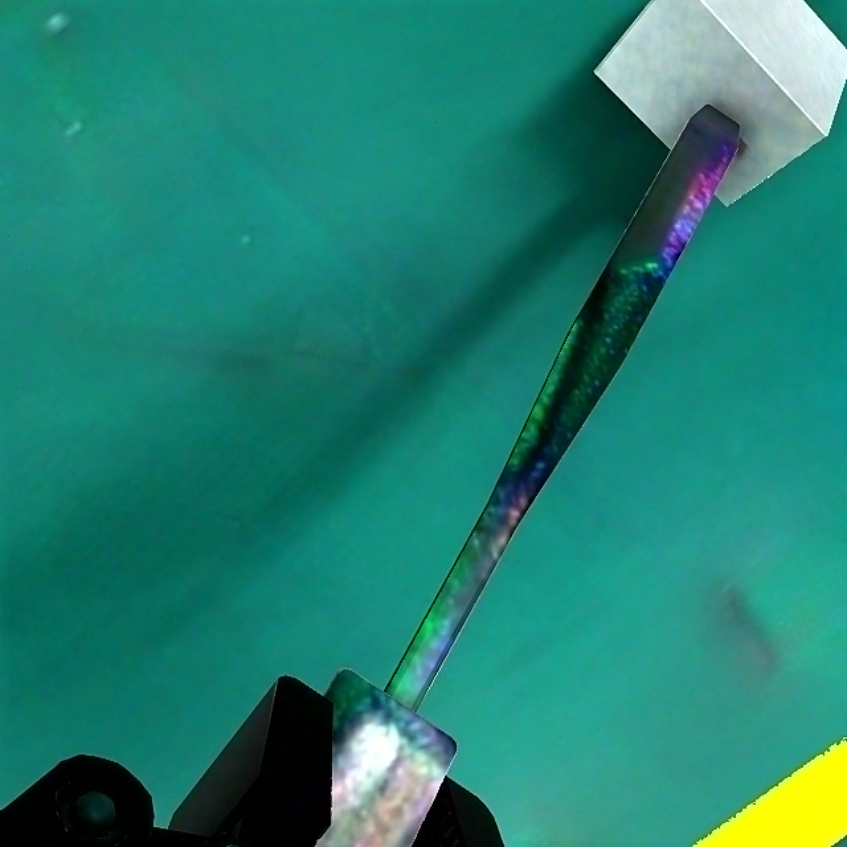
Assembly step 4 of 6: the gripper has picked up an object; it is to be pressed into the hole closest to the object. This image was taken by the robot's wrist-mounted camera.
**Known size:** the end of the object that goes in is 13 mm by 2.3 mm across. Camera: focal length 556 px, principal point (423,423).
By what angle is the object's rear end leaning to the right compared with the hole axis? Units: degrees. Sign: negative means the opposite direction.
0
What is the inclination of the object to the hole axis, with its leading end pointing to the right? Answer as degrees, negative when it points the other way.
0
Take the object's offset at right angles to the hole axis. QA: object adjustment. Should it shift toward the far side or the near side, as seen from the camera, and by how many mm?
Far side, 4.3 mm
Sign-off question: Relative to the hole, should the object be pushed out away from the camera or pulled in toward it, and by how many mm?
Out away from the camera, 4.3 mm
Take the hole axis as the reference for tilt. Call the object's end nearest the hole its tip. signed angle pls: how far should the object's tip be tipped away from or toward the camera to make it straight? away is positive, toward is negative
+4°
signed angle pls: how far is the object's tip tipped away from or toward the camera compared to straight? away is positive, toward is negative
-4°
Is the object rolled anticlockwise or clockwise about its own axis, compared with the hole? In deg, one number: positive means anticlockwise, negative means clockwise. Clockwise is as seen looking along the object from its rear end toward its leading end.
+10
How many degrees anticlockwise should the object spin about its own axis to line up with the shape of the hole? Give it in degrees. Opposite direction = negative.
-10
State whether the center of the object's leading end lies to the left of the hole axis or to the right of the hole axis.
left
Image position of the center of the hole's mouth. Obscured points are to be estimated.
(724,136)
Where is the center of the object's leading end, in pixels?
(721,117)
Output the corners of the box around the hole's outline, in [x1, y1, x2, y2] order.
[694, 106, 754, 165]
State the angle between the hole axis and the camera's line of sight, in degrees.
26°
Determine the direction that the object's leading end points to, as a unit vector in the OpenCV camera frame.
[0.51, -0.75, 0.42]
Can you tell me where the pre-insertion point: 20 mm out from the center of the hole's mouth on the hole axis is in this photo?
(702,179)
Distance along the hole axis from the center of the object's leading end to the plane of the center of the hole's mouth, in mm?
1.1 mm
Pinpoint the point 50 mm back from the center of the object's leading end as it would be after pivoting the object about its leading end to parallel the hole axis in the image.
(658,236)
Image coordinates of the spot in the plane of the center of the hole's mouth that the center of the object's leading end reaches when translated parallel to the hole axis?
(723,115)
